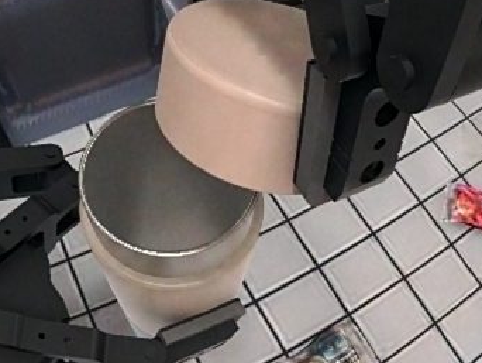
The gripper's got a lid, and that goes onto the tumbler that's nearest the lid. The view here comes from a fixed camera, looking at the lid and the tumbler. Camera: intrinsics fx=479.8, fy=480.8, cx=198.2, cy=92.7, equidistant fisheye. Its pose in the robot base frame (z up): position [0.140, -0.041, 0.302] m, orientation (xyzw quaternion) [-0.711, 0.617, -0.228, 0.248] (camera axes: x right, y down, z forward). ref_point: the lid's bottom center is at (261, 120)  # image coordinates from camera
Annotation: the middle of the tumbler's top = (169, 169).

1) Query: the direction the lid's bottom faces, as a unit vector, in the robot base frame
[-0.33, 0.12, -0.94]
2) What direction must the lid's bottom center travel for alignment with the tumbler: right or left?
Left
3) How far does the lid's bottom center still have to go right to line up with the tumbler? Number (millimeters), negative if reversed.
-27
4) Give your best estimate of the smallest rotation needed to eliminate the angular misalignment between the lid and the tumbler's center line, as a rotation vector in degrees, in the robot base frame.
[-7, -19, 0]
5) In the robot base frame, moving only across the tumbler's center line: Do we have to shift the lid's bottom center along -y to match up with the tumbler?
No
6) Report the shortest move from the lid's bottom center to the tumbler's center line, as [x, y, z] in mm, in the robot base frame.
[-13.6, 25.9, 0.0]
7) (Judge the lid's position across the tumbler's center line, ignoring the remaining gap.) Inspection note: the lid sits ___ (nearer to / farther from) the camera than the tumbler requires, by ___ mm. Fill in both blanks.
Farther from, 12 mm
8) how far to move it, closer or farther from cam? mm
closer, 12 mm
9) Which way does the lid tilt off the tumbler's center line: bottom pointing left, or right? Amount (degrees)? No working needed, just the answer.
8 deg left
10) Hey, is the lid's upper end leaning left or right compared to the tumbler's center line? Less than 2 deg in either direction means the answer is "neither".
Right
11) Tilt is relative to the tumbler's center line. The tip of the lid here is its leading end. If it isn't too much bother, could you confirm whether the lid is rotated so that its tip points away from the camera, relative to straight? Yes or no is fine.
No
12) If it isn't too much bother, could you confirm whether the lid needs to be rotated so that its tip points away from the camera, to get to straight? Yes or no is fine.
Yes
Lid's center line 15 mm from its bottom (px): (274, 77)
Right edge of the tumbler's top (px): (262, 176)
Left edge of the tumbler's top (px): (78, 160)
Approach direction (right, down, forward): [-0.02, 0.63, 0.77]
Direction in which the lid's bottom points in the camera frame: [-0.18, 0.83, 0.52]
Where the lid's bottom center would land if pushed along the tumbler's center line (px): (257, 142)
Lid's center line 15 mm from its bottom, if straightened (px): (268, 87)
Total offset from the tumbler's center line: 29 mm
